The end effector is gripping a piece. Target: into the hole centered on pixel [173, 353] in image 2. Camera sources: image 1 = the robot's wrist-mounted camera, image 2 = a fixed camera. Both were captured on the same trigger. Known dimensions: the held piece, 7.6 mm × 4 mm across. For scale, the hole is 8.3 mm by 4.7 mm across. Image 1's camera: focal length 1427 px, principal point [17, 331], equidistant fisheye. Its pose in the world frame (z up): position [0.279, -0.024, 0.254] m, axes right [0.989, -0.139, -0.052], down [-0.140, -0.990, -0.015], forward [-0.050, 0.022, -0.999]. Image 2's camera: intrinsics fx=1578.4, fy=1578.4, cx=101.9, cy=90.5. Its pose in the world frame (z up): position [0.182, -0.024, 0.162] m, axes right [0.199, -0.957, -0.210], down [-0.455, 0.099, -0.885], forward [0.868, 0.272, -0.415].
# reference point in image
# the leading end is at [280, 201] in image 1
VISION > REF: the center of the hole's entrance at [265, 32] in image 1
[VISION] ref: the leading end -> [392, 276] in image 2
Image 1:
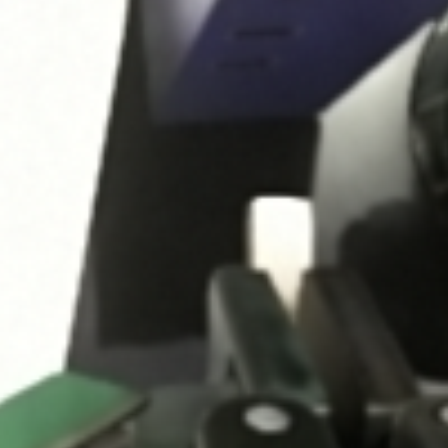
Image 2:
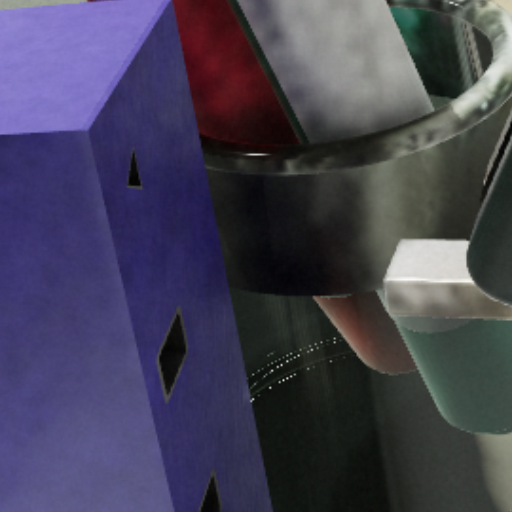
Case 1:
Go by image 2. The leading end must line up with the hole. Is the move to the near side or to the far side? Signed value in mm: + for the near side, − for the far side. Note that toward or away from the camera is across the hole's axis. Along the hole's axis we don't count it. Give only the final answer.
-6.4

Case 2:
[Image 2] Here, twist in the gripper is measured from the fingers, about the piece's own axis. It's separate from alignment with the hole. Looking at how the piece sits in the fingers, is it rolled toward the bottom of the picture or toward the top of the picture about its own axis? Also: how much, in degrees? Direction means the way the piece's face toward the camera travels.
0°

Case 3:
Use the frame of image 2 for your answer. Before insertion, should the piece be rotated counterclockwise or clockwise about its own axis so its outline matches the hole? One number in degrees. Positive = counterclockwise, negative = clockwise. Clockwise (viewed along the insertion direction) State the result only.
0

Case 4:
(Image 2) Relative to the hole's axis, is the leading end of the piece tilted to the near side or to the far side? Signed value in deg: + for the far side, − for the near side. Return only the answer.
4

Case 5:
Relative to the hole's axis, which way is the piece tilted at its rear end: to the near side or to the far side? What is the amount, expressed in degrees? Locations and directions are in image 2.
near side, 4°

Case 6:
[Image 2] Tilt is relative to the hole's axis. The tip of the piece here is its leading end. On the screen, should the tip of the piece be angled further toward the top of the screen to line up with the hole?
No
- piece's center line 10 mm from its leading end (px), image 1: [279, 283]
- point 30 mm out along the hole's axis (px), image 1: [285, 261]
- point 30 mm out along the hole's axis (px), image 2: [481, 349]
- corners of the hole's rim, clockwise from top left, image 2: [178, 310], [186, 349], [167, 397], [158, 357]
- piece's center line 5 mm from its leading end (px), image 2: [447, 278]
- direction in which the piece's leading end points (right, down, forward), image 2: [-0.92, 0.02, 0.40]
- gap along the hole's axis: 23.2 mm
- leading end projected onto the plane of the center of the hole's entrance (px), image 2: [151, 283]
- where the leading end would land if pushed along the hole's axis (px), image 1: [263, 16]

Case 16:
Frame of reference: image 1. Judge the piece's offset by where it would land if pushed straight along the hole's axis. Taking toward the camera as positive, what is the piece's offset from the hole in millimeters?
9.4 mm

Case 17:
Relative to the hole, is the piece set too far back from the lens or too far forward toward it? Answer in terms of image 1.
Too far forward toward the lens, 9.4 mm.
